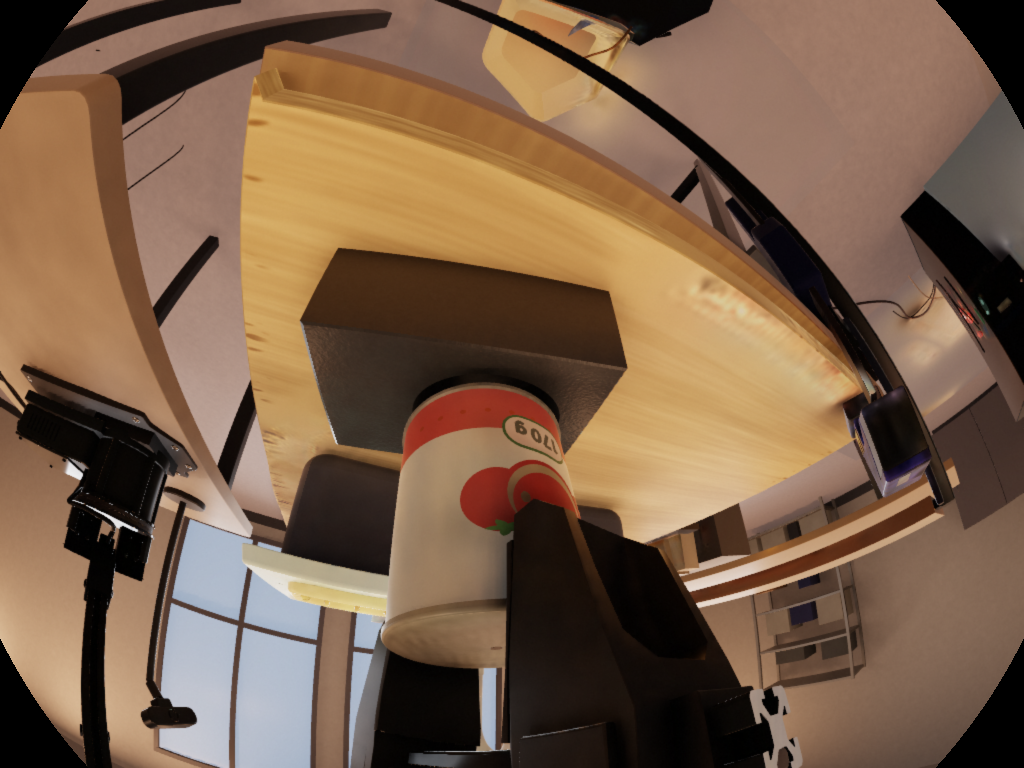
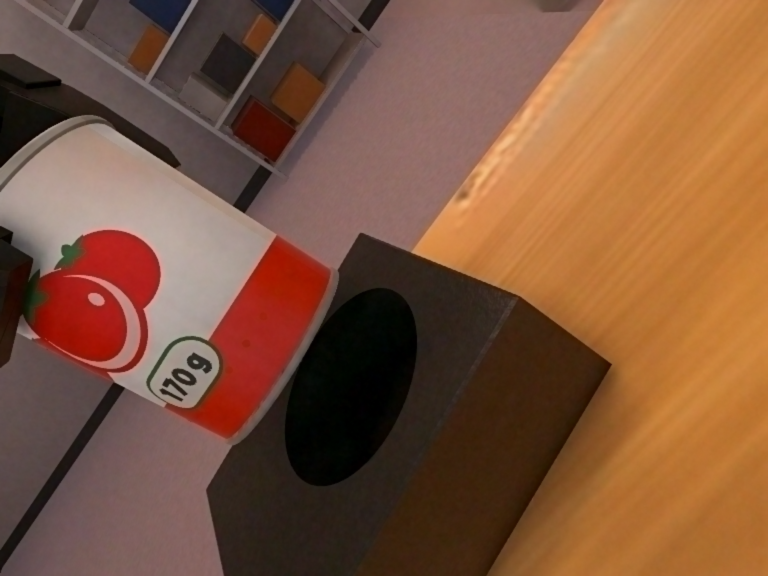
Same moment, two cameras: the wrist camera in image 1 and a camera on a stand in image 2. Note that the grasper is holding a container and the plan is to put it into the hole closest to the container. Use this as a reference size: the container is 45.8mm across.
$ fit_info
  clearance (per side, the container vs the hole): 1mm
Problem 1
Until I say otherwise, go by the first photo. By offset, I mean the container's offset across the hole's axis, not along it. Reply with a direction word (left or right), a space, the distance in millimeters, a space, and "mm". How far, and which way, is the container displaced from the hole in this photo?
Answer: left 0.8 mm
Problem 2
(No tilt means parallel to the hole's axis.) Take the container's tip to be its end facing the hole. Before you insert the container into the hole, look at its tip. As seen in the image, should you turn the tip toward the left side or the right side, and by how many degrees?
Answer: The right side, 4 degrees
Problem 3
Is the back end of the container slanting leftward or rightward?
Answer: It slants rightward.
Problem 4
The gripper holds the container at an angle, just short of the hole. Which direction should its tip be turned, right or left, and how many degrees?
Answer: Right, 4 degrees
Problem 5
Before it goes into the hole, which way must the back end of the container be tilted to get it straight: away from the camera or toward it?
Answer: The back end must be tilted 17° away from the camera.
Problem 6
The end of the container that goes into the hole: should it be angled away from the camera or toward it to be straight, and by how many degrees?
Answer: Toward the camera, 17°
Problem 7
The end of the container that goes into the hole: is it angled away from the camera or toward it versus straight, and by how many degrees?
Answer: Away from the camera, 17°
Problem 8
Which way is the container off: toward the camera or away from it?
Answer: Toward the camera, 7.2 mm.
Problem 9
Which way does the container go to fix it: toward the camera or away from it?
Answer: Away from the camera, 7.2 mm.
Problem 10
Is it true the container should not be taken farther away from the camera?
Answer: No
